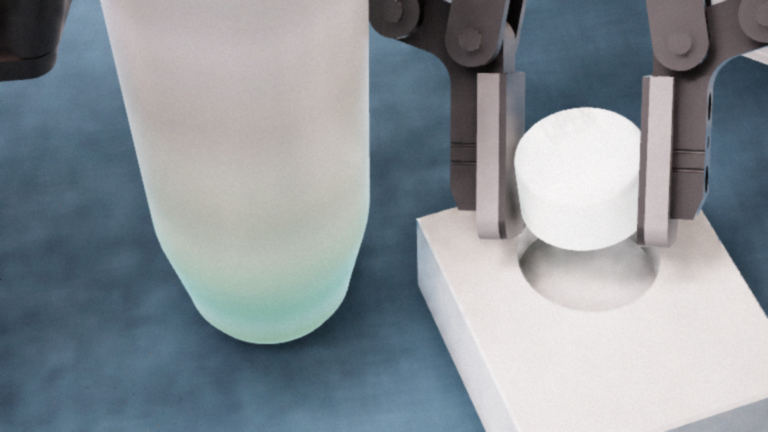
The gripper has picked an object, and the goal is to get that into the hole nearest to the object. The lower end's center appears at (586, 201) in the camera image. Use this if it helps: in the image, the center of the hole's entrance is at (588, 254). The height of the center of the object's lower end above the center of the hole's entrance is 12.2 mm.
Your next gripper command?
Swing the object's tail end 9 deg right and 2 deg closer to the camera, pivoting on its lower end. Shift the object 1.8 mm right and 5.9 mm closer to the camera. Then slide it straight in.

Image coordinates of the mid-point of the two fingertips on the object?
(579, 208)

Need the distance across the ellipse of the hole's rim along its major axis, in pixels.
143 px

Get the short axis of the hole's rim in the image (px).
112 px

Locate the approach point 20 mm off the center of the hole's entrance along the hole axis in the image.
(594, 199)

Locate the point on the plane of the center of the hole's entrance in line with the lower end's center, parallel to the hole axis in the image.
(583, 233)

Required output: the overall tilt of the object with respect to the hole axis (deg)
9 deg
